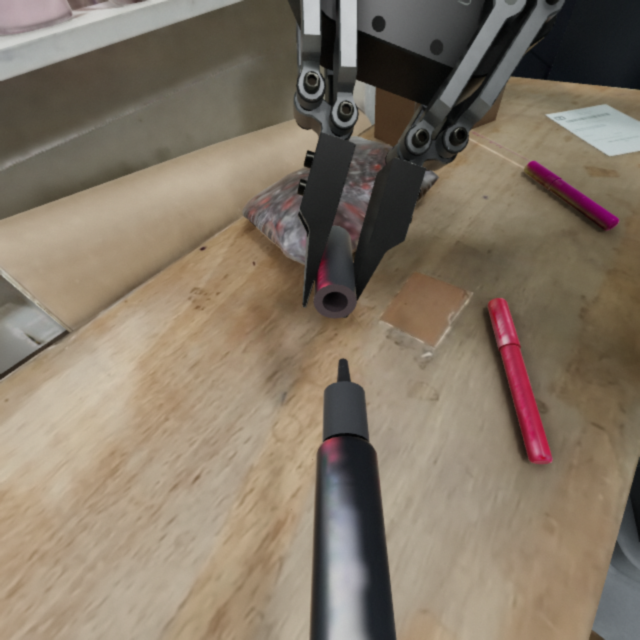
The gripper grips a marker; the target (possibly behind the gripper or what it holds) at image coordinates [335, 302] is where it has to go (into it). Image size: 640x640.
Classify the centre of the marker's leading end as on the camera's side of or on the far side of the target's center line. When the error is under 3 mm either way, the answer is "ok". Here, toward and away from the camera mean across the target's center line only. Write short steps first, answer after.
Leading end at (343, 360), target at (335, 302)
Gap along the axis ≈ 22.5 mm
Pushed straight in, it lands at (341, 314)
Its miss has a component of 12.4 px away from the camera
Scale that way ≈ 2.16 px/mm
Offset = 12.4 / 2.16 = 5.7 mm
Answer: Far side
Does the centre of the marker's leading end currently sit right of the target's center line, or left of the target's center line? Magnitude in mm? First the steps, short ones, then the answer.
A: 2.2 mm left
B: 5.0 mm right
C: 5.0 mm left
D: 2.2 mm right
Leading end at (343, 360), target at (335, 302)
Gap along the axis ≈ 22.5 mm
Pushed straight in, it lands at (341, 314)
Its miss has a component of 6.2 px right
Scale that way ≈ 2.78 px/mm
Offset = 6.2 / 2.78 = 2.2 mm
Answer: D
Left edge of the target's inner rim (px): (322, 302)
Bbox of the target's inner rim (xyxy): [322, 291, 347, 311]
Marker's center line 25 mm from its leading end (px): (345, 436)
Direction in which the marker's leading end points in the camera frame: [0.03, -0.66, 0.75]
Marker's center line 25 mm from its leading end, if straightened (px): (345, 436)
